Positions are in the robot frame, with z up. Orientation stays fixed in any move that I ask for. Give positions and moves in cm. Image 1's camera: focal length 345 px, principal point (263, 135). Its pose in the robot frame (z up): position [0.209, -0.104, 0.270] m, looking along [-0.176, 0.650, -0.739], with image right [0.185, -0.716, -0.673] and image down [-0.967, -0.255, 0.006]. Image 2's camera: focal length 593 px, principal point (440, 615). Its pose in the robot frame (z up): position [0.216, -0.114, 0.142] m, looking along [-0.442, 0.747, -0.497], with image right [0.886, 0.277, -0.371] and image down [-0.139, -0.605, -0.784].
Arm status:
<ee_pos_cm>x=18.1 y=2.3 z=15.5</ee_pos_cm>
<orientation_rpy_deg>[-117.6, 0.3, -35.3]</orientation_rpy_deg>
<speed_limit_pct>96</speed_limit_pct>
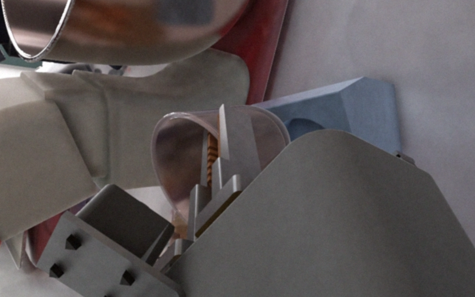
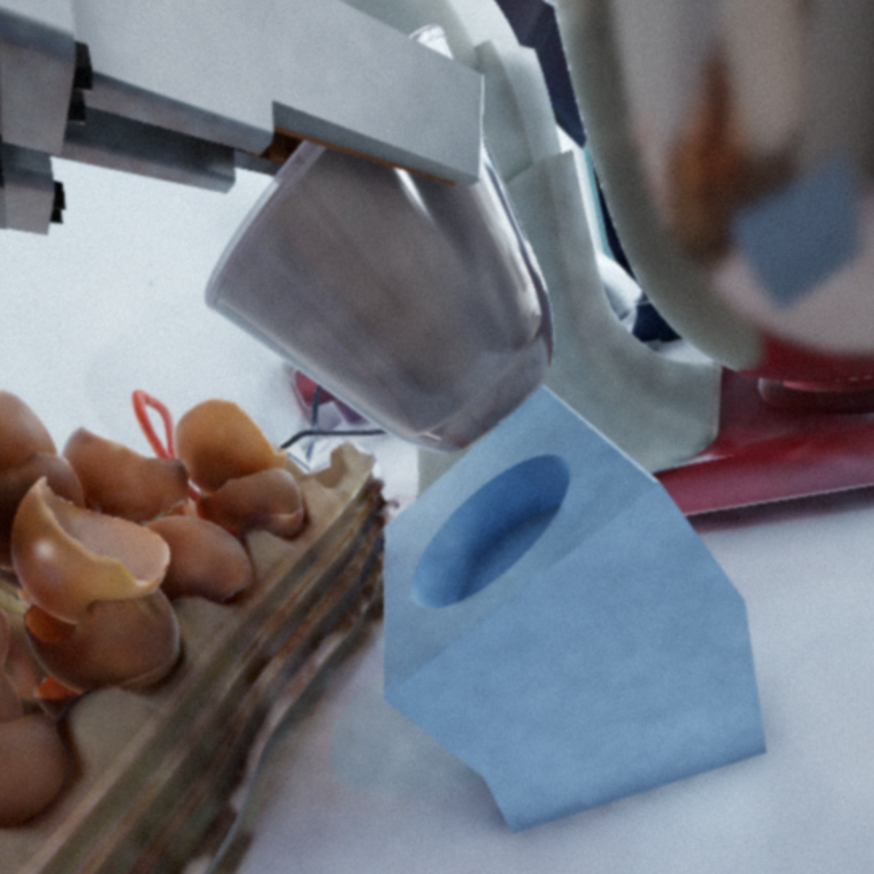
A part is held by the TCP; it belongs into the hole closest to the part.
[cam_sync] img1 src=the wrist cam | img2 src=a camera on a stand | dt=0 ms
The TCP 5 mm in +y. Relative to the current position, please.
x=0.0 y=0.5 z=0.0
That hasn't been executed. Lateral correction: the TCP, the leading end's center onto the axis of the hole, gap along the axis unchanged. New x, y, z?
x=16.4 y=0.6 z=14.7
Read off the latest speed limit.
96%
